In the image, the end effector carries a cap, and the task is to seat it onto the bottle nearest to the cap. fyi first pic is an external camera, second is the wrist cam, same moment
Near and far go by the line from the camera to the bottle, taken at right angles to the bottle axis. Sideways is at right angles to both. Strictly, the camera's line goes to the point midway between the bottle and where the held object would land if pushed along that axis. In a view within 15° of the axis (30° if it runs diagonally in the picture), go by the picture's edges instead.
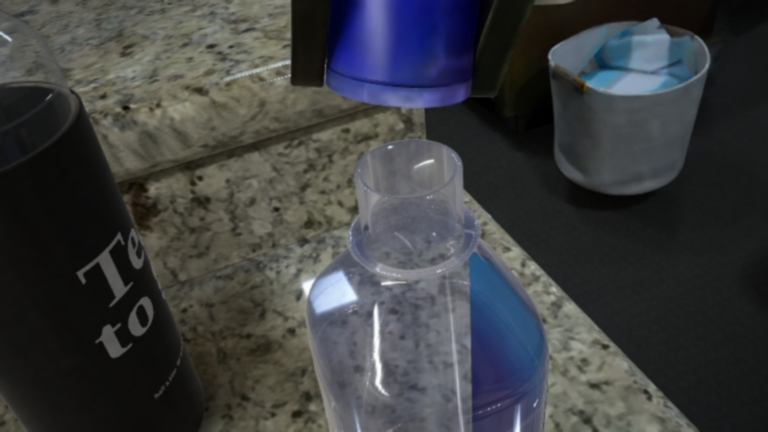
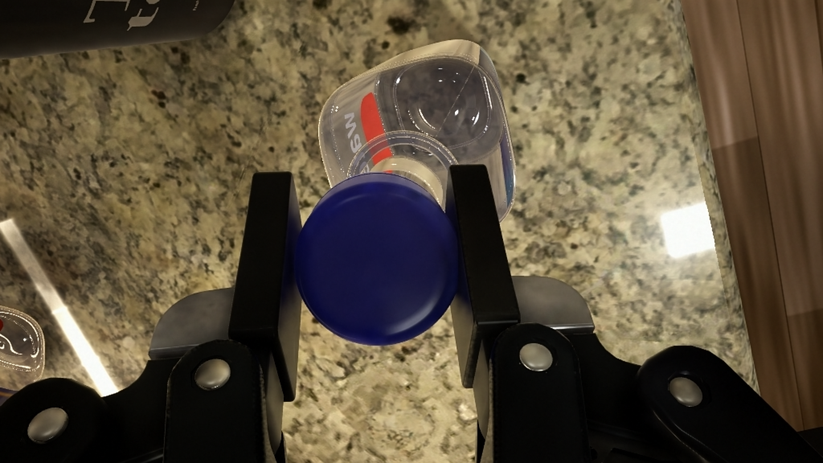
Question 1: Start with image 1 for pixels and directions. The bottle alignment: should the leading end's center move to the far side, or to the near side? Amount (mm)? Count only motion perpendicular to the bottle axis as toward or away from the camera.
0 mm
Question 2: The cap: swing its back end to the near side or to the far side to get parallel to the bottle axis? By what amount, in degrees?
Near side, 12 deg
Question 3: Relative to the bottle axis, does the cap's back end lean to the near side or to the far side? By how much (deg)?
Far side, 12 deg
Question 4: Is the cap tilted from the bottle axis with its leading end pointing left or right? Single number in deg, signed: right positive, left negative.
-10
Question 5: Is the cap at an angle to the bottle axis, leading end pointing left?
Yes
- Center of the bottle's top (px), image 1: (407, 168)
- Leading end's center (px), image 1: (397, 86)
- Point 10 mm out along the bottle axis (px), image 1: (404, 131)
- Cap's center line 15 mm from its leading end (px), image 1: (403, 13)
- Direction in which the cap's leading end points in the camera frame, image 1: [-0.07, 0.90, 0.44]
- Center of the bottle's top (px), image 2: (394, 212)
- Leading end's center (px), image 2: (378, 243)
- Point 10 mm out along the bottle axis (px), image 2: (388, 227)
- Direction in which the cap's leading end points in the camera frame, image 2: [-0.06, -0.17, 0.98]
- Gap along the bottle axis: 21 mm
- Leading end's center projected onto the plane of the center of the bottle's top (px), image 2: (392, 211)
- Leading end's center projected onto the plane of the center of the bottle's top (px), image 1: (405, 167)
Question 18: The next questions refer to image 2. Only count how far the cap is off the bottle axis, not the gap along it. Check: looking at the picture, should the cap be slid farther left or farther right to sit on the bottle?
Farther right
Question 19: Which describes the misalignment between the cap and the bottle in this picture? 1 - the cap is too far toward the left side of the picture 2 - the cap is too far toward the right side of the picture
1
